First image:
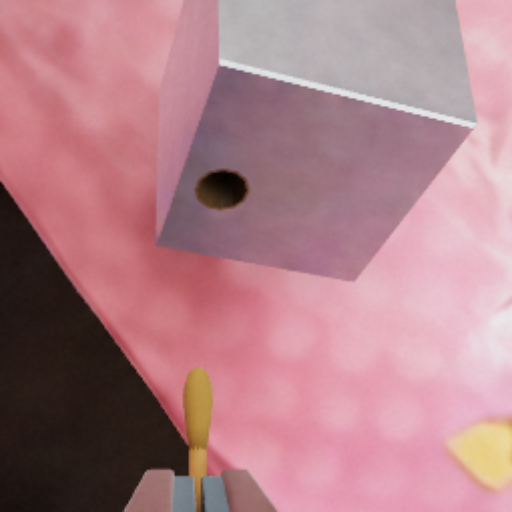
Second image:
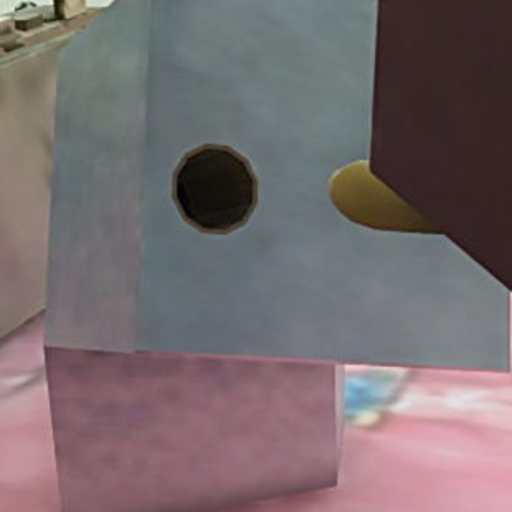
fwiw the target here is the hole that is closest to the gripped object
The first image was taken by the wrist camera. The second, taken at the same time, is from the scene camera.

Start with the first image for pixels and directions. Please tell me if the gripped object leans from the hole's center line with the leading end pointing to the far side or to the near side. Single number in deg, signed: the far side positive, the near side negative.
-14
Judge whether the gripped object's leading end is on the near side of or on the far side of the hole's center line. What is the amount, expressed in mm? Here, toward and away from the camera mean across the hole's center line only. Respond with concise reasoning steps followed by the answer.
The first image: leading end at (198, 368), hole at (222, 190)
The second image: leading end at (341, 186), hole at (215, 189)
Let g be the gap along the axis, d the offset away from the first image's camera, and s the offset to the right in the first image
s ≈ -4.2 mm
In the first image it looks 26.3 mm out along the axis: 0.72 g + 0.69 d + 0.01 s = 26.3
In the second image it looks 2.5 mm across the axis (down is positive): 1.0 d + 0.05 s = 2.5
Solving: g = 34.0 mm, d = 2.7 mm
So: far side, 2.7 mm
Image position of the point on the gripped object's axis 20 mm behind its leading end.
(197, 491)
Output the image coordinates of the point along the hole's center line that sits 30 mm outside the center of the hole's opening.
(224, 338)
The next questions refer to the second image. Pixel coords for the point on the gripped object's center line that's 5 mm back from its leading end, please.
(378, 195)
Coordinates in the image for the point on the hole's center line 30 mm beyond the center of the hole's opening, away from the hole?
(357, 145)
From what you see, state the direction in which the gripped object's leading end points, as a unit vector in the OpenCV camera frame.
[-0.25, -0.12, 0.96]
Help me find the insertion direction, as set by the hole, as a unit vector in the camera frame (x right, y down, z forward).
[-0.20, 0.12, 0.97]
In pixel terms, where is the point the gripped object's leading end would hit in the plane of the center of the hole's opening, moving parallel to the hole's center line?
(184, 224)
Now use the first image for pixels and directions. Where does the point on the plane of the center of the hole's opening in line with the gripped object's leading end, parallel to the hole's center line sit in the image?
(198, 202)
